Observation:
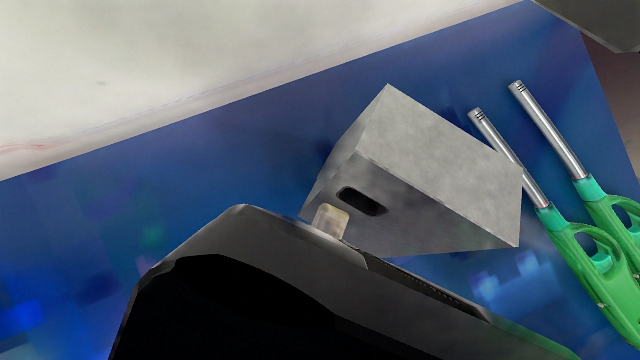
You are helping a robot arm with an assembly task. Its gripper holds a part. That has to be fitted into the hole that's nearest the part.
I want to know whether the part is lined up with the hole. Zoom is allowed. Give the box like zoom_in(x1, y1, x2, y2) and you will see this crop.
zoom_in(250, 150, 400, 300)
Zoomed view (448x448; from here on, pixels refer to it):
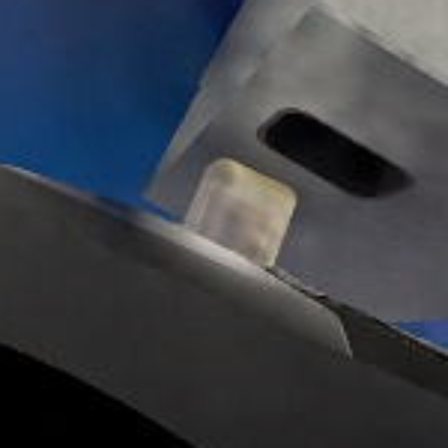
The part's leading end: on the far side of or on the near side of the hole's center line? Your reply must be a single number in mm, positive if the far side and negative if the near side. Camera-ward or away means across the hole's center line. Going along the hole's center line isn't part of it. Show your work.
Leading end at (253,175), hole at (331,157)
Gap along the axis ≈ 3.1 mm
Pushed straight in, it lands at (261,159)
Its miss has a component of 30.5 px to the far side
Scale that way ≈ 2.68 px/mm
Offset = 30.5 / 2.68 = 11.4 mm
Final answer: 11.4
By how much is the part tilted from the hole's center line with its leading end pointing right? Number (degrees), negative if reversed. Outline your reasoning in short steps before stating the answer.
Leading end at (253,175)
10 mm back along its center line: (230,235)
If it were straight, that would be at (226,232)
The difference has a component of 4.6 px right
At about 6.66 px/mm, that's 4.6 / 6.66 = 0.7 mm
Its tail end leans asin(0.7 / 10) = 4° that way, so its leading end points left
Final answer: -4
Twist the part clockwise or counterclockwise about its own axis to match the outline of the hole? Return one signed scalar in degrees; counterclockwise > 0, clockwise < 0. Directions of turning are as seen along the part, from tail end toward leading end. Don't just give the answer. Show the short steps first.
Across its leading end, its midline runs from (213,157) to (292,194)
Matched to the hole, that would run from (213,157) to (292,194)
So it's rolled about 0°
Final answer: 0
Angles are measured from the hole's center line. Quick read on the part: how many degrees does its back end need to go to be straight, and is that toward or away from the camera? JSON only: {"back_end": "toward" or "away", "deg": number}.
{"back_end": "toward", "deg": 4}
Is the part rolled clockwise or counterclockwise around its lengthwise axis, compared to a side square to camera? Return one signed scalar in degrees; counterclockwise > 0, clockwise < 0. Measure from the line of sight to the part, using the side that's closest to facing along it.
-13
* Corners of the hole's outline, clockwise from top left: (255,138), (293,106), (417,179), (364,201)
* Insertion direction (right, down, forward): [0.43, -0.79, 0.43]
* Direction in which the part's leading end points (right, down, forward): [0.37, -0.85, 0.38]
